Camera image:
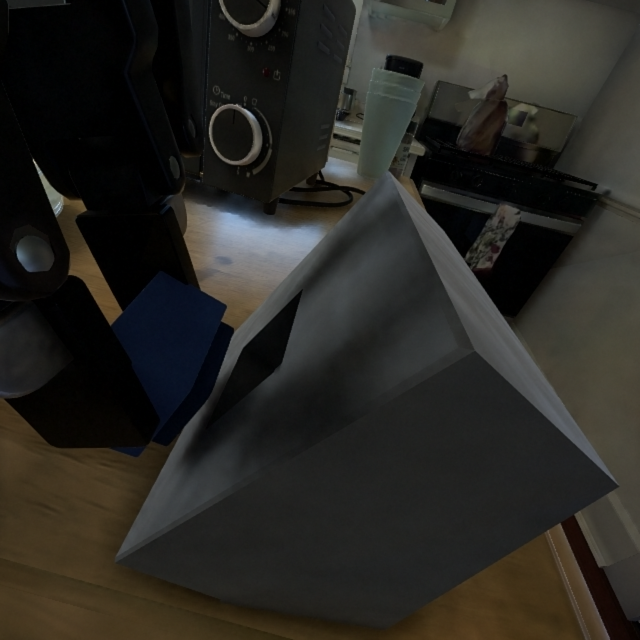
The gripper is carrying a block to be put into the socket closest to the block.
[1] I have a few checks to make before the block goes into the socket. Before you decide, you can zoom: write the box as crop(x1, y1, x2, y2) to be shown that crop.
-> crop(30, 210, 380, 560)
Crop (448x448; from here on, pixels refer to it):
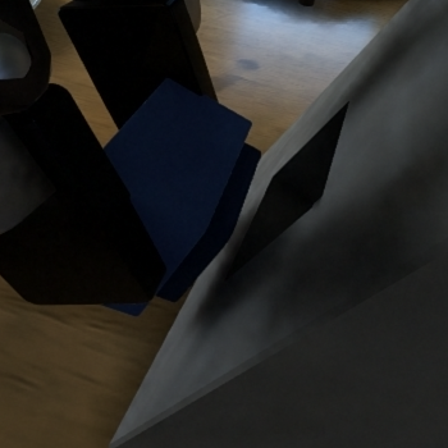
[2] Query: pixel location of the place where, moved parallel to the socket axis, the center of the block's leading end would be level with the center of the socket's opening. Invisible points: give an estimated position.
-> (247, 238)
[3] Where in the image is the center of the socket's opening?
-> (290, 185)
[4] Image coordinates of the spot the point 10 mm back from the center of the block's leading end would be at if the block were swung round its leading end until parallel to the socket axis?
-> (178, 197)
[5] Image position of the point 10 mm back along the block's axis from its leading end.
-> (175, 202)
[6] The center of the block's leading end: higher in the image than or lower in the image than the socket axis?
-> lower
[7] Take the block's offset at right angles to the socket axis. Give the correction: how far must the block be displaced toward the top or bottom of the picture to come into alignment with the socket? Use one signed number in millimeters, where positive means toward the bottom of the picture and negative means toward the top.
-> -14.1 mm
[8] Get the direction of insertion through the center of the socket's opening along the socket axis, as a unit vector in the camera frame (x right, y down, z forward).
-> [0.75, 0.58, 0.32]
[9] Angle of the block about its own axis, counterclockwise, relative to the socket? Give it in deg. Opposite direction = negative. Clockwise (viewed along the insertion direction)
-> 3
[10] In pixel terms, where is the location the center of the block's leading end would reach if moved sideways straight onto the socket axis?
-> (265, 168)
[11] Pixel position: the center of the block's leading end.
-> (220, 223)
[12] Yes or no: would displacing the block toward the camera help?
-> Yes
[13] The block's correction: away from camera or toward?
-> Toward the camera.
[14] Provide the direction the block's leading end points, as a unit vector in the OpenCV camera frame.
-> [0.79, 0.50, 0.36]
